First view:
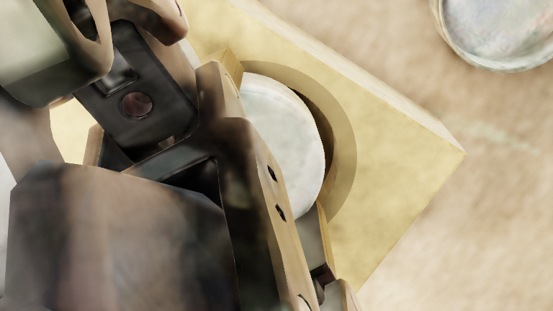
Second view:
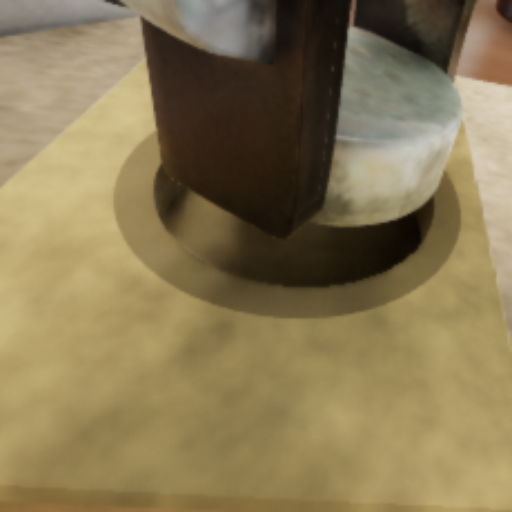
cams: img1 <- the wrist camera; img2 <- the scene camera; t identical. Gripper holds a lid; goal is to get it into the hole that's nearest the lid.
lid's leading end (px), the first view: [240, 146]
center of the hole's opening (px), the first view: [253, 162]
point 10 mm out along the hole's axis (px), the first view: [253, 177]
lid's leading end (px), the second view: [330, 150]
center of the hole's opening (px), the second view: [306, 180]
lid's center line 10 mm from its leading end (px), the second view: [339, 101]
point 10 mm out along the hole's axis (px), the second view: [311, 131]
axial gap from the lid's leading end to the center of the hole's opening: 3 mm
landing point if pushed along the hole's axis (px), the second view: [328, 164]
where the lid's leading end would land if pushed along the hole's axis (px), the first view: [240, 142]
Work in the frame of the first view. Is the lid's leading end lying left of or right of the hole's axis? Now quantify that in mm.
3 mm left
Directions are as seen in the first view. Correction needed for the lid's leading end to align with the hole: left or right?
right
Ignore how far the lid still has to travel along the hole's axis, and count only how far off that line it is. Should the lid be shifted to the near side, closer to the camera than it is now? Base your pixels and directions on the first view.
No
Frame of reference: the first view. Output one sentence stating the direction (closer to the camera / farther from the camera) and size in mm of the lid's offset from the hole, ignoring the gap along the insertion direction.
The lid is 6 mm closer to the camera.
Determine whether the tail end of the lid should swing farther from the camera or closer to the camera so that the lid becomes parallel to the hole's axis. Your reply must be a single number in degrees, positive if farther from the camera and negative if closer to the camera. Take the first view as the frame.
1
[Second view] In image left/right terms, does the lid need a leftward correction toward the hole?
Yes
